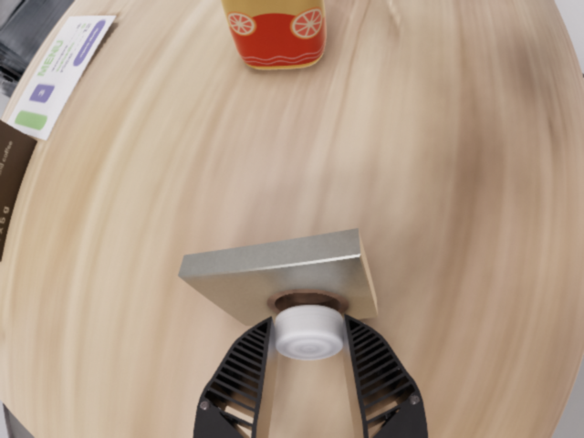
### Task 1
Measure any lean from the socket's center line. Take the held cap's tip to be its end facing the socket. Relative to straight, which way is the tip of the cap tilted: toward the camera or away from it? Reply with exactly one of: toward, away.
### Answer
away
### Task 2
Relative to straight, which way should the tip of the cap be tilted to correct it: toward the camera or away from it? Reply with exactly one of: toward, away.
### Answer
toward
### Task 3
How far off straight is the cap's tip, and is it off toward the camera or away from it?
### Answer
11°, away from the camera
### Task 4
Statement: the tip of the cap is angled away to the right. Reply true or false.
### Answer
false
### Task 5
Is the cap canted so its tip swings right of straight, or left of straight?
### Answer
Left
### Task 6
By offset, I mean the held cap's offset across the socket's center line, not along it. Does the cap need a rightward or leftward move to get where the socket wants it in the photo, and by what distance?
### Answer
Leftward, 0.9 mm
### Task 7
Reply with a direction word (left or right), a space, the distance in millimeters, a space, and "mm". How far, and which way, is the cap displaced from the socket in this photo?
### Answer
right 0.9 mm
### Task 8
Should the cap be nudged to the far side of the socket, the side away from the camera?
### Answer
Yes
